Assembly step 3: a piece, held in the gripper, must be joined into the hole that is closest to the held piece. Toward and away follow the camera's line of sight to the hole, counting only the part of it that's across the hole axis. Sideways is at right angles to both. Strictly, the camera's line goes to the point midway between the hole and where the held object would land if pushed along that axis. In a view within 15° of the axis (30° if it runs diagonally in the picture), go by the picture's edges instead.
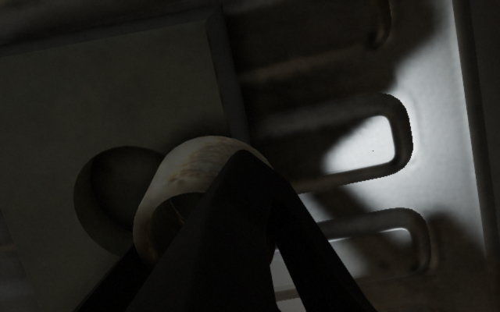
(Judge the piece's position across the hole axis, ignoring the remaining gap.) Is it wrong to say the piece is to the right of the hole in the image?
No

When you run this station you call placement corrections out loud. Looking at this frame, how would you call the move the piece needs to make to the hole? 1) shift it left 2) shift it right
1

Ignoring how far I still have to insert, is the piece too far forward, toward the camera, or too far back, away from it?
It's too far forward.

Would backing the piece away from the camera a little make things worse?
No

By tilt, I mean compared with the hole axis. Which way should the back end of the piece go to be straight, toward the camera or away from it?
Toward the camera, by 6°.

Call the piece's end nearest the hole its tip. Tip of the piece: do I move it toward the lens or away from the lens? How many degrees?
Away from the lens, 6°

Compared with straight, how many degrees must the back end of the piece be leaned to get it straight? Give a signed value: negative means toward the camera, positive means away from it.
-6°
